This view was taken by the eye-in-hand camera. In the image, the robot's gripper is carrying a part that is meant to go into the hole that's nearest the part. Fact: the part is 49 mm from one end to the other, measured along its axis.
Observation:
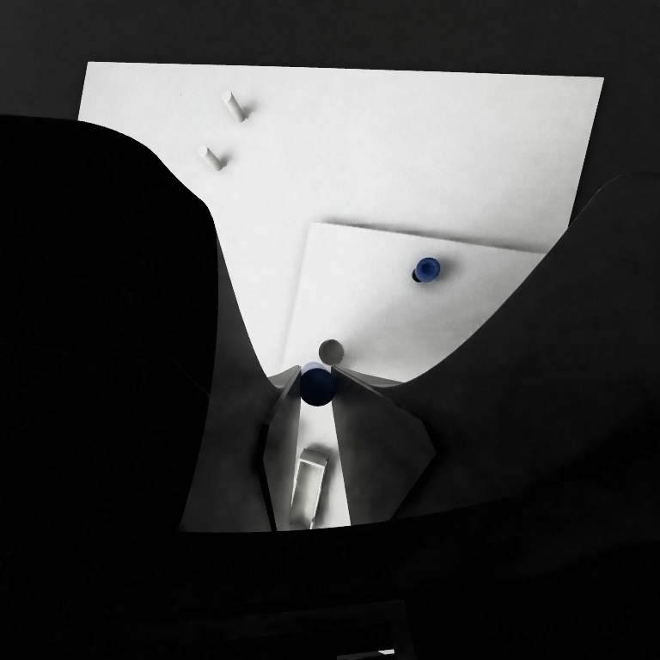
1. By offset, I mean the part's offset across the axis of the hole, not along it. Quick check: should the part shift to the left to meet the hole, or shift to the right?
It should shift to the right.
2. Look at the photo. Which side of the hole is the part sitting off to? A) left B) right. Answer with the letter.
A
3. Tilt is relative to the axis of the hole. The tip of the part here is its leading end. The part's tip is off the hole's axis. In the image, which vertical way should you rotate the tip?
Up
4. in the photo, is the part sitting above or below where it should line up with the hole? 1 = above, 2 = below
2
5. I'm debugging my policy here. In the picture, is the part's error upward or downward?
Downward
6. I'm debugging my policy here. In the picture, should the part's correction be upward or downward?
Upward
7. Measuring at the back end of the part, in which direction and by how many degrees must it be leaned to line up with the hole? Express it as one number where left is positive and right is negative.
+16°
